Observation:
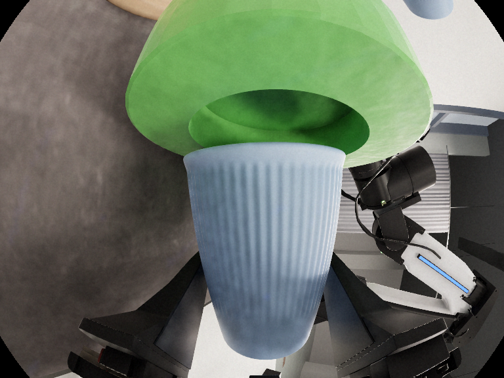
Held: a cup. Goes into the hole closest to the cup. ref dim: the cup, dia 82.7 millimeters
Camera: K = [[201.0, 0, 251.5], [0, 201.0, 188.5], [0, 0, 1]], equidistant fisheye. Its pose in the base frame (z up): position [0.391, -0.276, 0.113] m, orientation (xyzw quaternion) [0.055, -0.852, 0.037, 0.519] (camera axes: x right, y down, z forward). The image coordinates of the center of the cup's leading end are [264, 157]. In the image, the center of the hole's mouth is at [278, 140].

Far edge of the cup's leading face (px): [265, 164]
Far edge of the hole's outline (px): [276, 163]
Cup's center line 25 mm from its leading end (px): [265, 205]
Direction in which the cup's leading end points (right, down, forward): [-0.02, -1.00, -0.03]
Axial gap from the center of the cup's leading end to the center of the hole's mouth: 7 mm
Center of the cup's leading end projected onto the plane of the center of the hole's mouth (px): [264, 144]
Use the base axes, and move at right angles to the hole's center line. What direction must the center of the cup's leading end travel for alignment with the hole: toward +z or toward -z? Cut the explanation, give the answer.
+z
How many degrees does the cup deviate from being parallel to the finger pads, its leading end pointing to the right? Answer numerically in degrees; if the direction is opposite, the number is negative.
0
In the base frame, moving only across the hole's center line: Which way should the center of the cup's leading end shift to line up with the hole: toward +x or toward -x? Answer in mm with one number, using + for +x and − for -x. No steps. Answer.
+3
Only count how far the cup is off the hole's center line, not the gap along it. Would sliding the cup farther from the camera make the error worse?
Yes
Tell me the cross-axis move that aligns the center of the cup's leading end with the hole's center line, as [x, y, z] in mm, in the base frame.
[3.3, 0.0, 9.1]
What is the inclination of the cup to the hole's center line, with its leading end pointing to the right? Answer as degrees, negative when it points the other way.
-4
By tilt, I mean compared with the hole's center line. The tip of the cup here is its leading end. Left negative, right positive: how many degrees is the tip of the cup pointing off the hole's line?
-4°
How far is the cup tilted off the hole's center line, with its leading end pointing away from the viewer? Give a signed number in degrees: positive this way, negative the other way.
-9
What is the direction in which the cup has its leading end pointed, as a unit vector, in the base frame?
[0.17, -0.99, 0.00]
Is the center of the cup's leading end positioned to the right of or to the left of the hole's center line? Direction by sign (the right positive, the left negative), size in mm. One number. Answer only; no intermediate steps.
-7
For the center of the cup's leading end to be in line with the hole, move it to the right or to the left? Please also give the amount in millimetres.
Right, 7 mm
